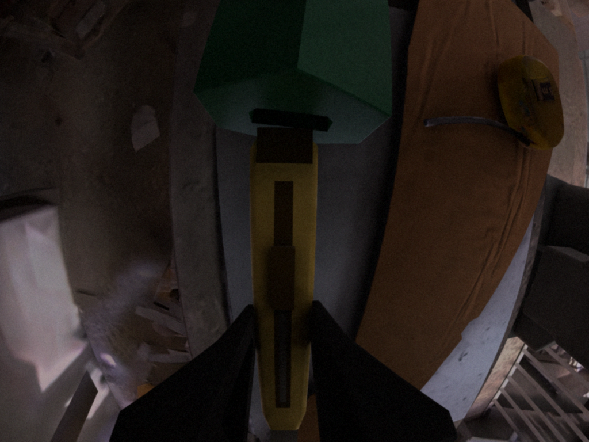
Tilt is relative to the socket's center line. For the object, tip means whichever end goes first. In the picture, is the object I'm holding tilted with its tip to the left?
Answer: Yes
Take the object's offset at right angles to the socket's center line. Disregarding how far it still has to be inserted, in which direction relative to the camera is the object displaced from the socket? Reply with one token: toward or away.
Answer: away
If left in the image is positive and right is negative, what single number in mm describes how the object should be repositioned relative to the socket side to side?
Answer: -2 mm
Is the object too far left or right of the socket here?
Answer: left
